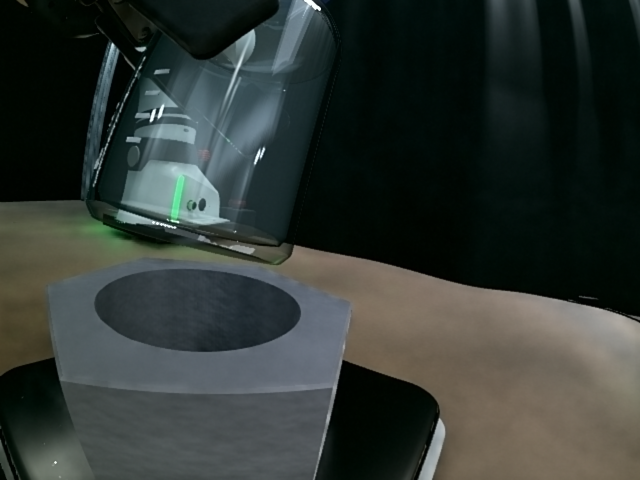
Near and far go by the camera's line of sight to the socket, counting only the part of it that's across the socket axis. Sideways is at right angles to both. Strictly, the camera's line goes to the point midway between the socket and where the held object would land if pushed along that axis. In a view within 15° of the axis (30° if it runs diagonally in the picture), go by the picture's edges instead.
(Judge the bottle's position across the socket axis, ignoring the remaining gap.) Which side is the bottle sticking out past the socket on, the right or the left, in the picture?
left

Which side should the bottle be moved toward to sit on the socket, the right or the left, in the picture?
right

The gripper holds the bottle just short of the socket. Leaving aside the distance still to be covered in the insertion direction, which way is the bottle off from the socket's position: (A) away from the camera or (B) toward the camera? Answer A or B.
B

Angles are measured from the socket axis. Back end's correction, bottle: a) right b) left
b

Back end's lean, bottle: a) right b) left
a

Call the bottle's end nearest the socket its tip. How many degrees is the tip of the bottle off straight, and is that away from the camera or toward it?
10°, toward the camera

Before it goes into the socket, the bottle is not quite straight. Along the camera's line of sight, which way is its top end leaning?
Away from the camera

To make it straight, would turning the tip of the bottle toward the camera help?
No
